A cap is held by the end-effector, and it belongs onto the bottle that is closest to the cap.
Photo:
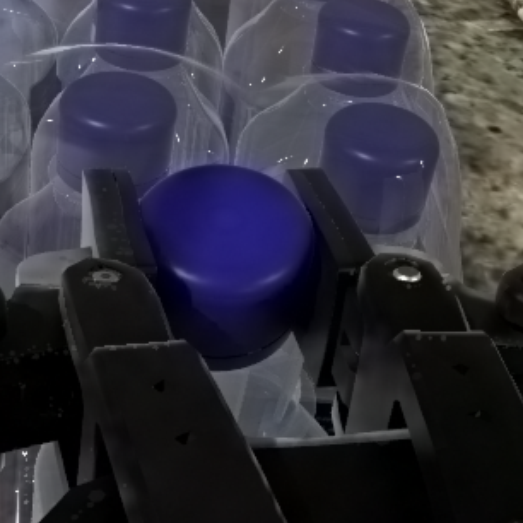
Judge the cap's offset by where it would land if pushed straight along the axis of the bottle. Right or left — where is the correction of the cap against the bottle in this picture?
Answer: Right
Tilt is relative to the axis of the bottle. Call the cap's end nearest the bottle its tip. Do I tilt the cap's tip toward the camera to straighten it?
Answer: Yes.
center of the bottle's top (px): [246, 321]
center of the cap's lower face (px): [211, 302]
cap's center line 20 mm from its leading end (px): [225, 220]
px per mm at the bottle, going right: 5.8
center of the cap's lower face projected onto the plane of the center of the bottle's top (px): [207, 321]
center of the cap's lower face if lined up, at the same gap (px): [251, 301]
